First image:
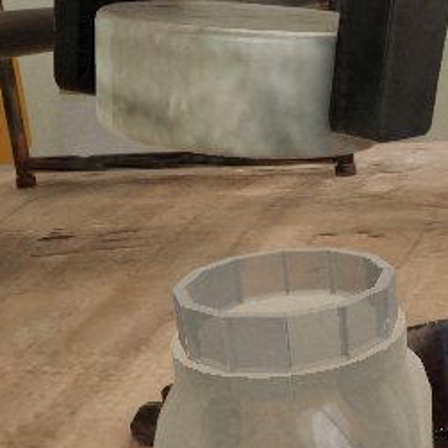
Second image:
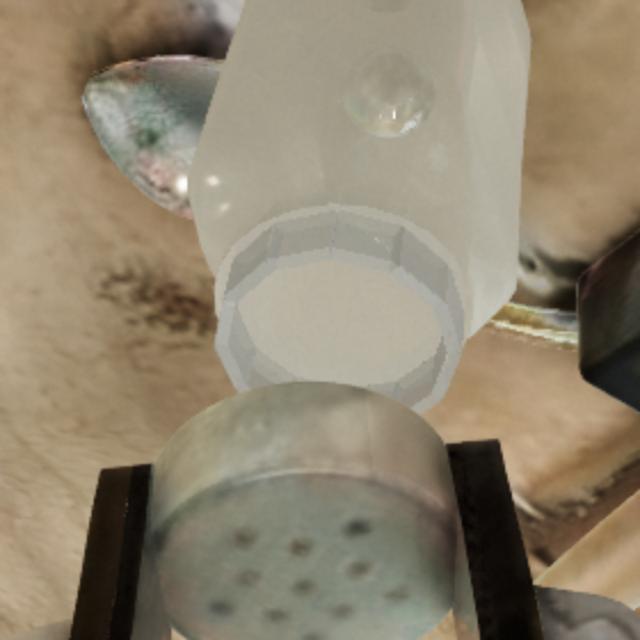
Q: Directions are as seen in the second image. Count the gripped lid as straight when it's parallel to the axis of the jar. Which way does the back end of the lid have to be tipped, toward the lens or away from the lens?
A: Away from the lens
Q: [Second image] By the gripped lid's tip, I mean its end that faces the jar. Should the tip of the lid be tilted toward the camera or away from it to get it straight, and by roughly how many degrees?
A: Toward the camera, 4°
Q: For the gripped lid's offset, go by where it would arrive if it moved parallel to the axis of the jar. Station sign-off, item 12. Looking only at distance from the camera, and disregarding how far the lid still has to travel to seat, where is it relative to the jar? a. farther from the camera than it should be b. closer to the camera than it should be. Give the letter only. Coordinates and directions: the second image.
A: a
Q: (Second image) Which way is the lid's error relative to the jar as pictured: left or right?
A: Left
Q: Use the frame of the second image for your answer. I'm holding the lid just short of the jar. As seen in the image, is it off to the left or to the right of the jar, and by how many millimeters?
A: To the left, 1.3 mm
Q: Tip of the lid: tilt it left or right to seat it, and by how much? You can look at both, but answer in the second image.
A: Right by 9°
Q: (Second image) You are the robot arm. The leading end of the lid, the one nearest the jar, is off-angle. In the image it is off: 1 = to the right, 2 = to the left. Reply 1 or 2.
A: 2
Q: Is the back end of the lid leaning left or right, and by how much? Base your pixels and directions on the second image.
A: Right, 9°
